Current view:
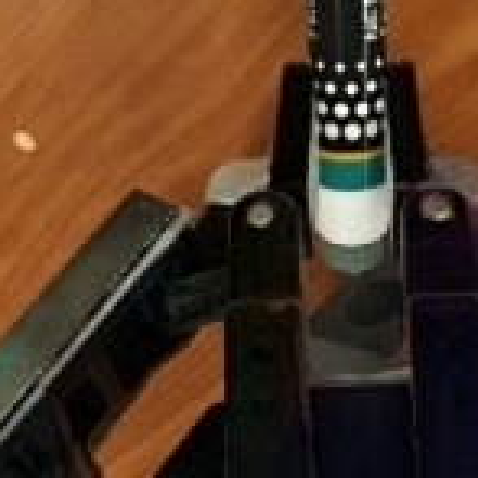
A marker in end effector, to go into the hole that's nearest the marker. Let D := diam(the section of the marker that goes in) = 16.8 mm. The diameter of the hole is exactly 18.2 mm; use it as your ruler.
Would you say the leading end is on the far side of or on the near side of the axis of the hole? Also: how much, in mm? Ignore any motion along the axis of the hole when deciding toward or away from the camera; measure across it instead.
12.0 mm to the near side
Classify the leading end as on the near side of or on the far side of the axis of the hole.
near side
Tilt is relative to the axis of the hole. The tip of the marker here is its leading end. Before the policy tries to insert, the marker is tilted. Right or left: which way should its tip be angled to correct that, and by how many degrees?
Right, 21 degrees
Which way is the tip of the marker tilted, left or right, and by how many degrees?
Left, 21 degrees
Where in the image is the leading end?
(353, 274)
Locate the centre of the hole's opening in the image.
(378, 301)
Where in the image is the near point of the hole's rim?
(387, 320)
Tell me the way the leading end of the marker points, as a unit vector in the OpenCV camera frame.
[0.03, 0.94, 0.35]
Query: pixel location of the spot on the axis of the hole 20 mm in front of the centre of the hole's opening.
(349, 239)
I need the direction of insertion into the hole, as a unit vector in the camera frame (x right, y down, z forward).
[0.36, 0.84, 0.40]
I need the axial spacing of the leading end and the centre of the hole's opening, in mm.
17.9
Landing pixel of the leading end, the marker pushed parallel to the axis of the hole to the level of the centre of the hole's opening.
(380, 331)
